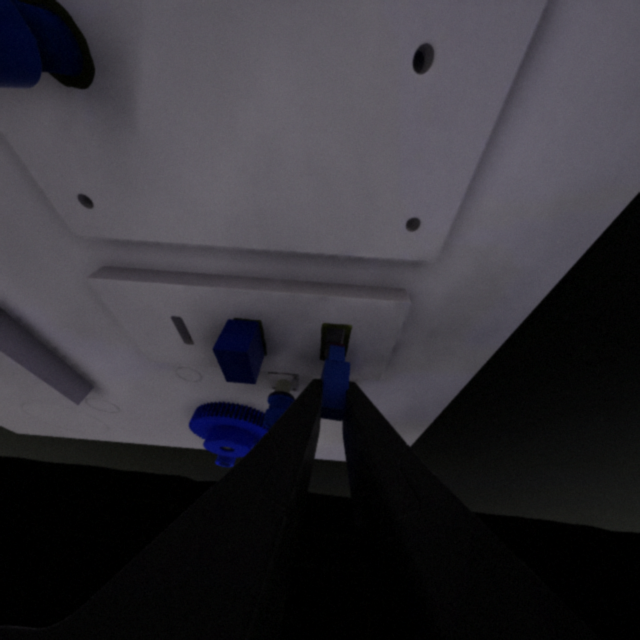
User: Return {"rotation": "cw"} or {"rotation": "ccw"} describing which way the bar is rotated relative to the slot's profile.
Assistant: {"rotation": "cw"}
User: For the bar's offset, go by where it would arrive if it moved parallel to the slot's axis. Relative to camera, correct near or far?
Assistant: Near
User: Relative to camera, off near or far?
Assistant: Far
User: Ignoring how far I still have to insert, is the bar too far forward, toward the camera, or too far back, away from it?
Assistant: It's too far back.
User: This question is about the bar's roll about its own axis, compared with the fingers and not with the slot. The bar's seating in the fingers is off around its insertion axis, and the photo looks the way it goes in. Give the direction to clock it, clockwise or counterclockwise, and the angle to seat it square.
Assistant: counterclockwise, 6°
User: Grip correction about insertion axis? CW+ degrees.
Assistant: -6°
